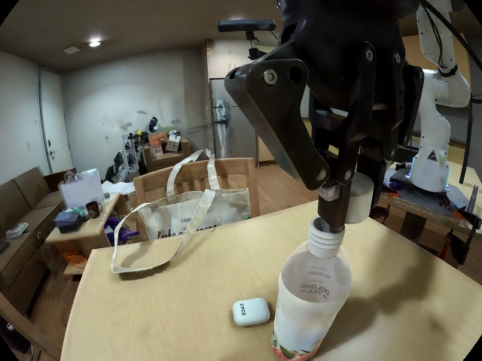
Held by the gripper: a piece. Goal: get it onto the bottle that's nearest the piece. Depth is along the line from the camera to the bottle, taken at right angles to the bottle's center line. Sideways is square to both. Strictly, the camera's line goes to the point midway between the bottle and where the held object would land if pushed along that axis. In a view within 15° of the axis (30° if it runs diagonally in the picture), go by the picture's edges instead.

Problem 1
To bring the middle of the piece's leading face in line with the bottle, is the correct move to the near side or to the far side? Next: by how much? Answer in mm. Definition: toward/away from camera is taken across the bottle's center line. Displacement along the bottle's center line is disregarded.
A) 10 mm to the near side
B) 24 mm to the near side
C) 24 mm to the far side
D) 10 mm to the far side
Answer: A

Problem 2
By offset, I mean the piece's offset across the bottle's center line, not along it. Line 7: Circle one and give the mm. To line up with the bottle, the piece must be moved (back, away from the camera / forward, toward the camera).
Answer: Forward, toward the camera, 10 mm

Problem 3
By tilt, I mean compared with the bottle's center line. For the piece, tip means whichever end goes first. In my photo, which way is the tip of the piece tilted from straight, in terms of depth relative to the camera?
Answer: Away from the camera

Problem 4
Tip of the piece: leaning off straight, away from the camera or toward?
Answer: Away

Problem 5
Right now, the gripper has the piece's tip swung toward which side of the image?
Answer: Right
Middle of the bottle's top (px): [328, 224]
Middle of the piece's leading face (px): [348, 209]
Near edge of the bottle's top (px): [325, 234]
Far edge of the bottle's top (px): [330, 215]
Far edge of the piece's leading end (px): [349, 196]
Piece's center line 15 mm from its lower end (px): [350, 192]
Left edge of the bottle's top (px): [311, 221]
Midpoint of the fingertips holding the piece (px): [348, 210]
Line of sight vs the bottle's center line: 58°
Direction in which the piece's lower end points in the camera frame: [0.20, 0.86, 0.48]

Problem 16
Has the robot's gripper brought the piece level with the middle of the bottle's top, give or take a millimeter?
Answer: No
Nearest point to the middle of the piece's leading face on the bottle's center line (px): [329, 213]
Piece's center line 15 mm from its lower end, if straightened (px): [351, 190]
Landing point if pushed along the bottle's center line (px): [346, 219]
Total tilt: 12°
